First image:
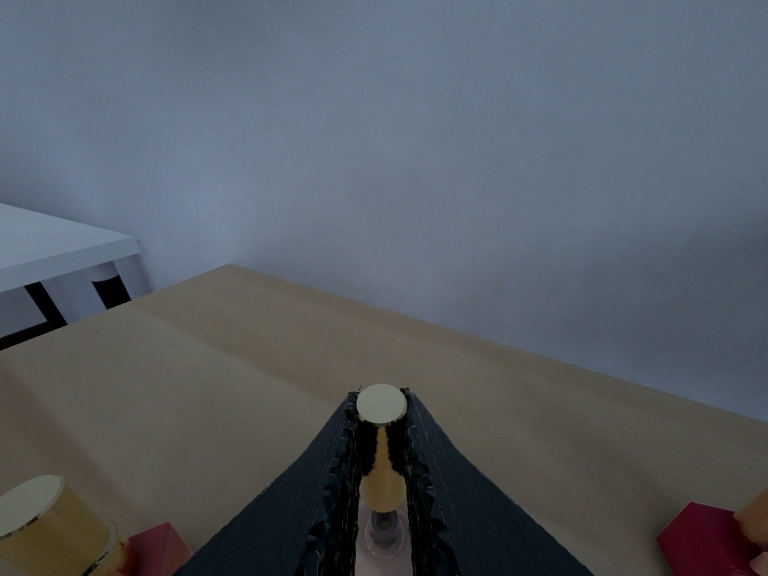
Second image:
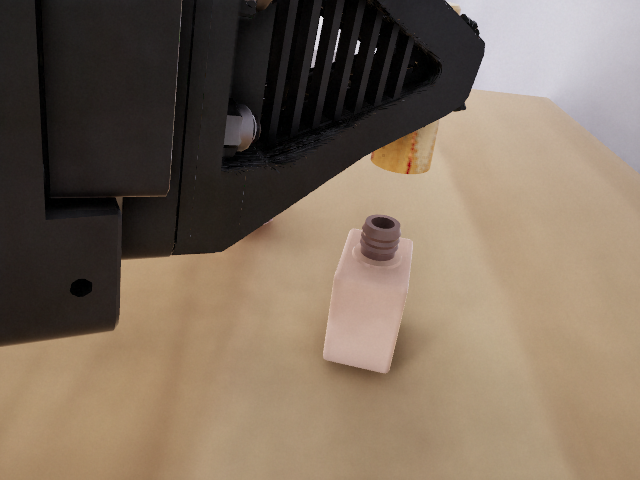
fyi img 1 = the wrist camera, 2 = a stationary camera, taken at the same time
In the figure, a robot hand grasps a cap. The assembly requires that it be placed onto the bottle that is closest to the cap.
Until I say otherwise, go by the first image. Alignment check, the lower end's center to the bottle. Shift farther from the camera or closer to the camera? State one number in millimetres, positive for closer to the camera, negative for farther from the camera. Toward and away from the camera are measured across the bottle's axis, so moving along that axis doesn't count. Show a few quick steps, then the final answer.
The first image: lower end at (383, 484), bottle at (384, 518)
The second image: lower end at (400, 162), bottle at (383, 222)
Let g be the gap along the axis, d the offset away from the first image's camera, and s the offset to the right in the first image
s ≈ -0.1 mm
In the first image it looks 8.9 mm out along the axis: 0.39 g + 0.92 d = 8.9
In the second image it looks 16.7 mm out along the axis: 0.89 g + 0.29 d - 0.37 s = 16.7
Solving: g = 18.1 mm, d = 2.0 mm
Answer: +2.0
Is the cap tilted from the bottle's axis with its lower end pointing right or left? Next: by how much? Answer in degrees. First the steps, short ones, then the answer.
Lower end at (383, 484)
30 mm back along its center line: (381, 425)
If it were straight, that would be at (383, 426)
The difference has a component of 1.7 px left
At about 3.5 px/mm, that's 1.7 / 3.5 = 0.5 mm
Its rear end leans asin(0.5 / 30) = 1° that way, so its lower end points right
Answer: 1 degree right
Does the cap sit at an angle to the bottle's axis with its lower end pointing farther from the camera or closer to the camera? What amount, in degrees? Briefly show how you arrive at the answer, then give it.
If it were straight, the cap would be seen about 27° from end-on
It's seen about 28° from end-on
Its rear end leans 28 - 27 = 1° farther from the camera, so its lower end points closer to the camera
Answer: 1 degree closer
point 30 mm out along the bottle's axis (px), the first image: (384, 470)
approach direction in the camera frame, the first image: [0.01, 0.88, 0.47]
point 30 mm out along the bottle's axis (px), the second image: (402, 119)
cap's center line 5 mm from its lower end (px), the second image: (403, 144)
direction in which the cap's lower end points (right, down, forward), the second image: [-0.10, 0.86, 0.49]
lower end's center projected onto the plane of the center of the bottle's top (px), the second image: (388, 221)
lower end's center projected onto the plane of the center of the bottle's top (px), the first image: (384, 512)
